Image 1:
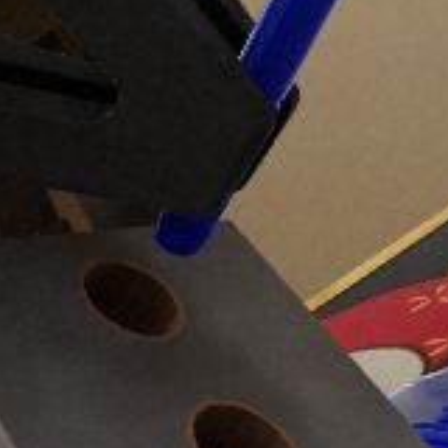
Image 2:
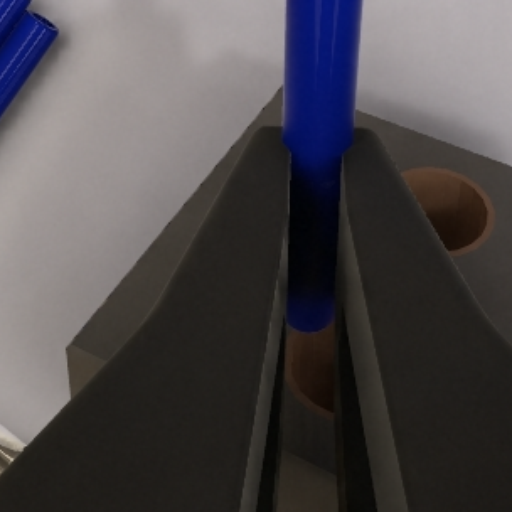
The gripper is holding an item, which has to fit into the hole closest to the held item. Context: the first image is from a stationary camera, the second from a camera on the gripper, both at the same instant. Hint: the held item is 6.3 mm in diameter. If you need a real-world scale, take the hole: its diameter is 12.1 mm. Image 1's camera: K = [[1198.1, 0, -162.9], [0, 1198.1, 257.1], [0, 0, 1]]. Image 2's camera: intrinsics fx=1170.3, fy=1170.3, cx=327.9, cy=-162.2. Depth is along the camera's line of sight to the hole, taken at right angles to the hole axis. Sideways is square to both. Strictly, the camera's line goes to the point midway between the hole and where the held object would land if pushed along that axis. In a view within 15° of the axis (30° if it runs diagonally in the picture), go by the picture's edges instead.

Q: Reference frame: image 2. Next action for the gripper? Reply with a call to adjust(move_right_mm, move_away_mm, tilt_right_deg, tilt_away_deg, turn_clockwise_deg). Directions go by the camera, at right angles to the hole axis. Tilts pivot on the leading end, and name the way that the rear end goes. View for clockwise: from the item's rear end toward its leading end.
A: adjust(4.4, 0.1, 0, 4, 0)
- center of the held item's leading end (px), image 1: (173, 245)
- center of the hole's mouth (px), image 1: (131, 298)
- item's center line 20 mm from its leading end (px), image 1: (248, 103)
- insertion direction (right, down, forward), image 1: [-0.28, 0.72, 0.63]
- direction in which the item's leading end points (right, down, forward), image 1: [-0.23, 0.76, 0.61]
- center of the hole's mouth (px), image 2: (350, 360)
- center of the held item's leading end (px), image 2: (308, 312)
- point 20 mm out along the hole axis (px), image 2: (361, 215)
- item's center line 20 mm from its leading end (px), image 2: (316, 170)
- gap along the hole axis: 6.6 mm
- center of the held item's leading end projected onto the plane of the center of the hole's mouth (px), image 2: (306, 357)
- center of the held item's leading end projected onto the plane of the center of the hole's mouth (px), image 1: (148, 284)

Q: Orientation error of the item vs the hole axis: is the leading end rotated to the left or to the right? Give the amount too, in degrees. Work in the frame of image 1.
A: 4 deg right
